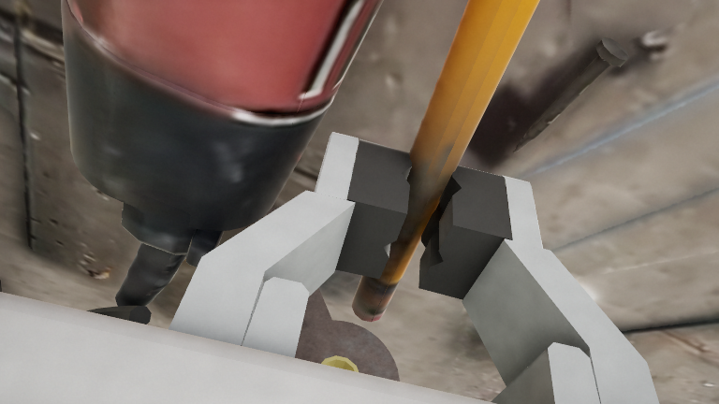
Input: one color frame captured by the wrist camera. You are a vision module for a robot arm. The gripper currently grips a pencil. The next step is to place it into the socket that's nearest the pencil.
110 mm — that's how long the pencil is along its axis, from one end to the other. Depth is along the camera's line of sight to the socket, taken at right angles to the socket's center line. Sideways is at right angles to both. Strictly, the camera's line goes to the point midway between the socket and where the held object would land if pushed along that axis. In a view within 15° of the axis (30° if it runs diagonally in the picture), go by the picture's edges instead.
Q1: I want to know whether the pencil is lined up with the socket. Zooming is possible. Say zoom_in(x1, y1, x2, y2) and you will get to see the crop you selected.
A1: zoom_in(210, 154, 460, 404)
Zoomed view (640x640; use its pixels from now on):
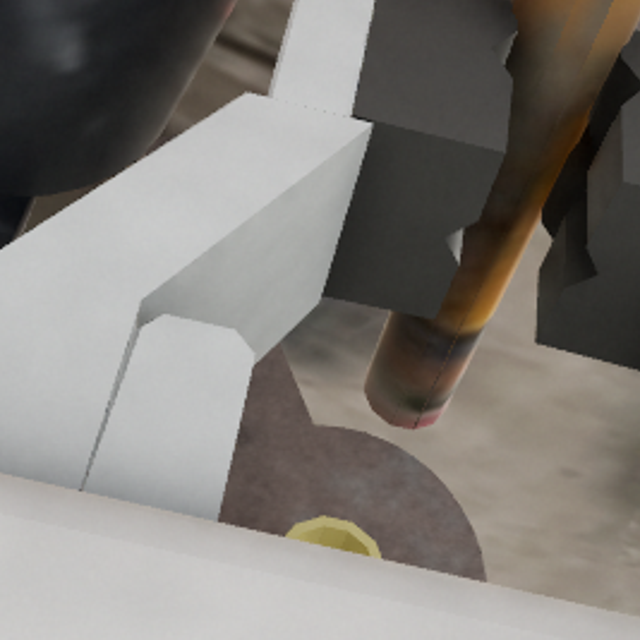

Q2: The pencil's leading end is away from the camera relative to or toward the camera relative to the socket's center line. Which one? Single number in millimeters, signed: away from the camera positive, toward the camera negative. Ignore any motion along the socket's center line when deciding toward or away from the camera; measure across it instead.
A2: 4

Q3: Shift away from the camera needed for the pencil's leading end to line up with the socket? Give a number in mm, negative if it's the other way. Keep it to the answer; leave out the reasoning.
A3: -4

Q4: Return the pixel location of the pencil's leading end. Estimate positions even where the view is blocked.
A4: (401, 400)

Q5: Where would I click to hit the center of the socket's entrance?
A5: (328, 572)

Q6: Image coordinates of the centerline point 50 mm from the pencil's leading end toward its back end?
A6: (561, 37)

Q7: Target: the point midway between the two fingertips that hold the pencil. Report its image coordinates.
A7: (534, 61)

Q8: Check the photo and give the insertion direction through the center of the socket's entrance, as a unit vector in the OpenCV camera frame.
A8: [-0.20, 0.66, 0.73]

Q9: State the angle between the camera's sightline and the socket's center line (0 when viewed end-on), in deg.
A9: 24.1 degrees

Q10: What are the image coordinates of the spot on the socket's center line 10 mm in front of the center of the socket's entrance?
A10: (344, 535)

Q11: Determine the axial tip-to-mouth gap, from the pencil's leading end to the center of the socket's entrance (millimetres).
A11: 32 mm

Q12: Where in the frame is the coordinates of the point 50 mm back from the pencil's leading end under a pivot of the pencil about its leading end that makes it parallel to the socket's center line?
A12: (554, 34)

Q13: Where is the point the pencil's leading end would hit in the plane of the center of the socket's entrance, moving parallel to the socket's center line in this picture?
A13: (343, 539)

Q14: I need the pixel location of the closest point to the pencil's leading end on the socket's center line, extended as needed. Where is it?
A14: (385, 436)
